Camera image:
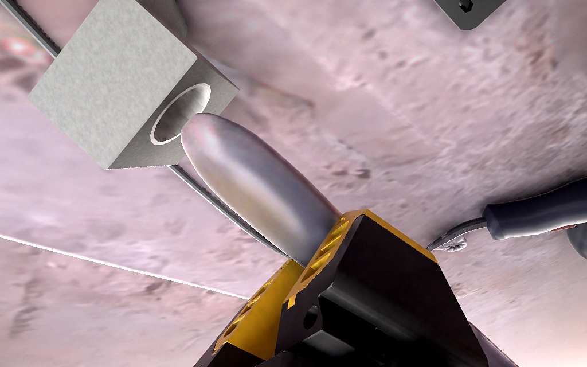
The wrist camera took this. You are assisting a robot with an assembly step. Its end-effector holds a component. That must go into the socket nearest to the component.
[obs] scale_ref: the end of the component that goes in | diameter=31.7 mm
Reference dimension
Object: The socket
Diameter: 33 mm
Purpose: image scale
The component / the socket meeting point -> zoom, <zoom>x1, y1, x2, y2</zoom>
<zoom>30, 10, 360, 340</zoom>
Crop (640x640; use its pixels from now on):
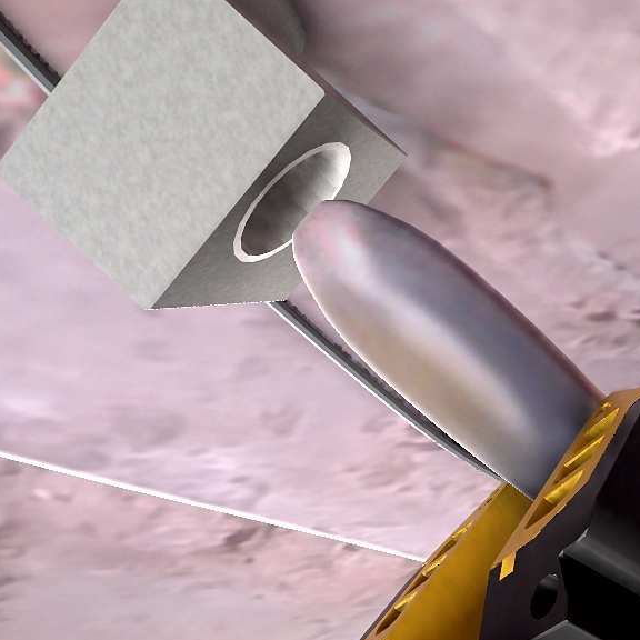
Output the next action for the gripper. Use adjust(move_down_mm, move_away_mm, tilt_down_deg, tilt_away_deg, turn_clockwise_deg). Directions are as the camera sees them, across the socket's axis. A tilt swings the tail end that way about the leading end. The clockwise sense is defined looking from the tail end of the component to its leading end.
adjust(-0.2, 9.6, 1, -7, 0)
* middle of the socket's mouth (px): (295, 204)
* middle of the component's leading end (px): (310, 219)
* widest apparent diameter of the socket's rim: 139 px
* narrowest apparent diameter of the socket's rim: 53 px
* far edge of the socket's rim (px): (312, 220)
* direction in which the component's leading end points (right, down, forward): [-0.74, -0.67, -0.12]
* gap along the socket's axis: 8.6 mm
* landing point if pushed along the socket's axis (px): (282, 193)
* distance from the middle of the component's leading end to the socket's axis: 9.6 mm
